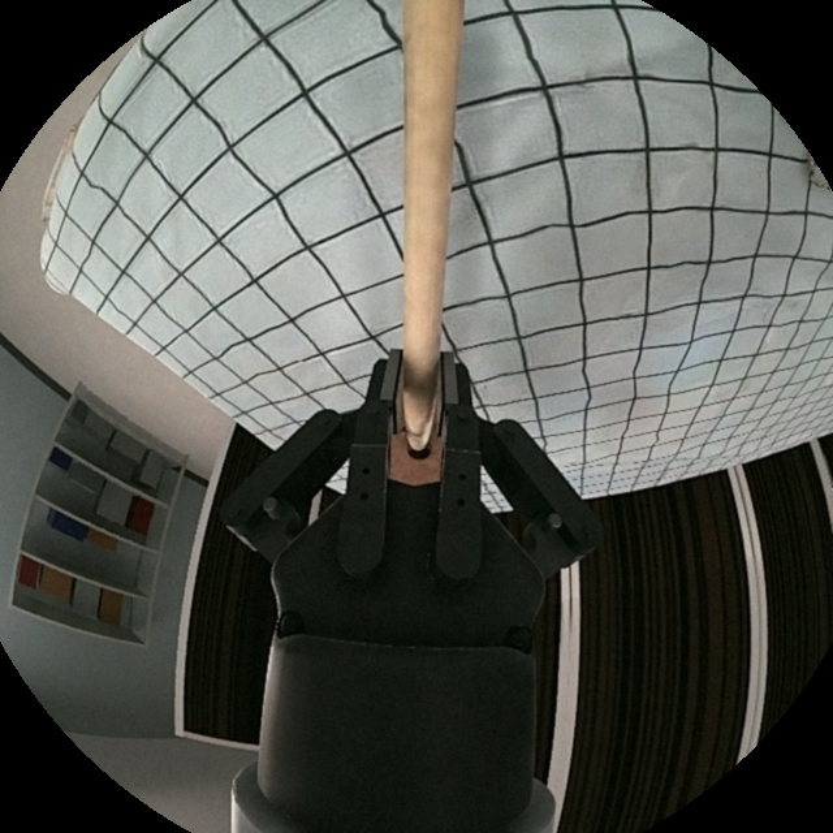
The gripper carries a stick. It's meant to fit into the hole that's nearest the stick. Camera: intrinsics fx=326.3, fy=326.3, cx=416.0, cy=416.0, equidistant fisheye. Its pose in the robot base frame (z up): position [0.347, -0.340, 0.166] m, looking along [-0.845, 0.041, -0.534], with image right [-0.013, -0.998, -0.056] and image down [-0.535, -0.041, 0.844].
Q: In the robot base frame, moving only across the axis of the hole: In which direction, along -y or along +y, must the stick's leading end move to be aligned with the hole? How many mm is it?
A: -y, 0.8 mm
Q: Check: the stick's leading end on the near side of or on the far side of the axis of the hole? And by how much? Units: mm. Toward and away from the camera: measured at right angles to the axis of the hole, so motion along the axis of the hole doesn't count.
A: far side, 2.3 mm
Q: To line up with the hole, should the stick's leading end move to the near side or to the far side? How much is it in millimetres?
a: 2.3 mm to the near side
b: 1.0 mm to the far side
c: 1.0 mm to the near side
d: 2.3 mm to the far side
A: a
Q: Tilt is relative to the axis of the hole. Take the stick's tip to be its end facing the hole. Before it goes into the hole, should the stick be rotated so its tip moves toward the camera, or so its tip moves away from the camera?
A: It should be rotated so its tip moves away from the camera.
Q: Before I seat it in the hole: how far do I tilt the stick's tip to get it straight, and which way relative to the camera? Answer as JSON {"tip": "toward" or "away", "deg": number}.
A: {"tip": "away", "deg": 4}
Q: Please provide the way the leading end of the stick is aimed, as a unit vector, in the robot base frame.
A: [-1.00, 0.03, 0.07]
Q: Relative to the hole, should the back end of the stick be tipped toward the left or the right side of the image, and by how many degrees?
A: Toward the left side, 2 degrees
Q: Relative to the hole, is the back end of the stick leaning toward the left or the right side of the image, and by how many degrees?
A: Toward the right side, 2 degrees
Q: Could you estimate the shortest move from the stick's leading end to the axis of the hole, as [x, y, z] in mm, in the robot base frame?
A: [0.0, -0.8, 2.3]
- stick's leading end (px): (418, 443)
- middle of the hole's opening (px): (419, 448)
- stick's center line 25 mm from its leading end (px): (419, 421)
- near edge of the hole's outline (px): (419, 459)
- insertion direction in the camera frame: [0.01, 0.54, 0.84]
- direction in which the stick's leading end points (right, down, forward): [-0.02, 0.59, 0.80]
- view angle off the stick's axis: 32°
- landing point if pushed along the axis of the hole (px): (418, 445)
